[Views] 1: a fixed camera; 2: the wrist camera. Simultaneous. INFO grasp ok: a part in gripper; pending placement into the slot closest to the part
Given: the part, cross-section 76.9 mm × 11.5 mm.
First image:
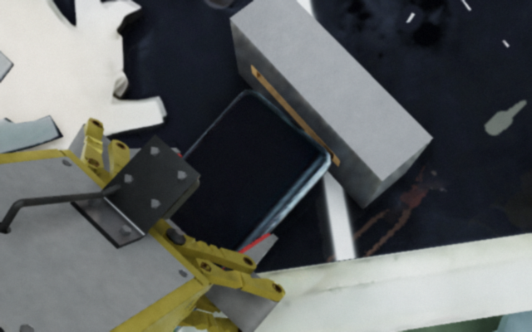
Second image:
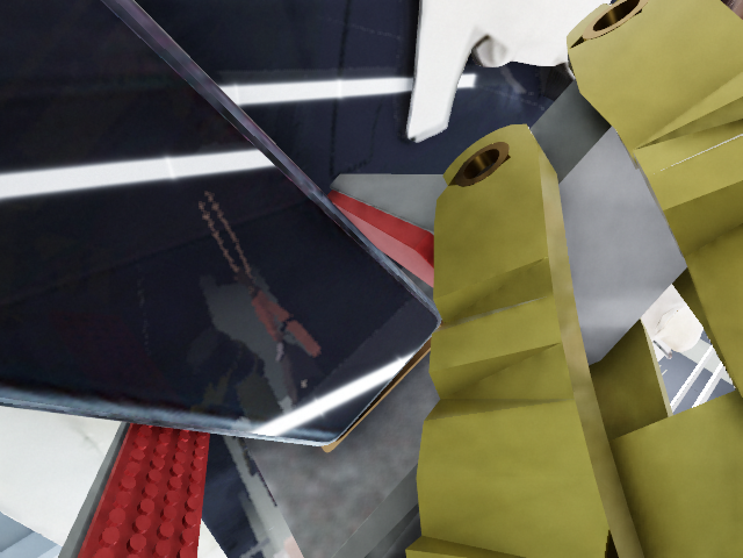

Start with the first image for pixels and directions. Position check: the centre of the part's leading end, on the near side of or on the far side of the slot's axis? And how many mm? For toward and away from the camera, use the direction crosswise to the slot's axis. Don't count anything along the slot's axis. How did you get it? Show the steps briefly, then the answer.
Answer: The first image: leading end at (291,121), slot at (294,114)
The second image: leading end at (383,375), slot at (389,370)
Let g be the gap along the axis, d the offset away from the first image's camera, and s the offset downward in the first image
s ≈ 2.8 mm
In the first image it looks 4.0 mm out along the axis: 0.97 g + 0.26 d = 4.0
In the second image it looks 1.0 mm out along the axis: 0.38 g + 0.86 d + 0.34 s = 1.0
Solving: g = 4.7 mm, d = -2.0 mm
=> 2.0 mm to the near side

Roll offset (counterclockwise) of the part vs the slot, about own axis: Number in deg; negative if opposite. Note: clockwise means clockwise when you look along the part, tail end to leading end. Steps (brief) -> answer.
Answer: Across its leading end, its midline runs from (253,89) to (331,155)
Matched to the slot, that would run from (253,90) to (331,154)
So it's rolled about 1° clockwise
=> -1

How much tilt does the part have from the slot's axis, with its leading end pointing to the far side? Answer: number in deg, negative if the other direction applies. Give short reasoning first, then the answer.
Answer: If it were straight, the part would be seen about 76° from end-on
It's seen about 79° from end-on
Its tail end leans 79 - 76 = 3° to the far side, so its leading end points to the near side
=> -3

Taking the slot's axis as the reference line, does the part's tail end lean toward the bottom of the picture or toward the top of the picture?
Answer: Down
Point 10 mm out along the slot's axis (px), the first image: (282,123)
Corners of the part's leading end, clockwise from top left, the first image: (252,86), (332,153), (331,157), (254,92)
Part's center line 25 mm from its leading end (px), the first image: (266,149)
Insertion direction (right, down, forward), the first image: [0.77, -0.62, 0.16]
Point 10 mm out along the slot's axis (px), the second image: (382,365)
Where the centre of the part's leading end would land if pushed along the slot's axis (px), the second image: (386,377)
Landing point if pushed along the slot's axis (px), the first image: (297,117)
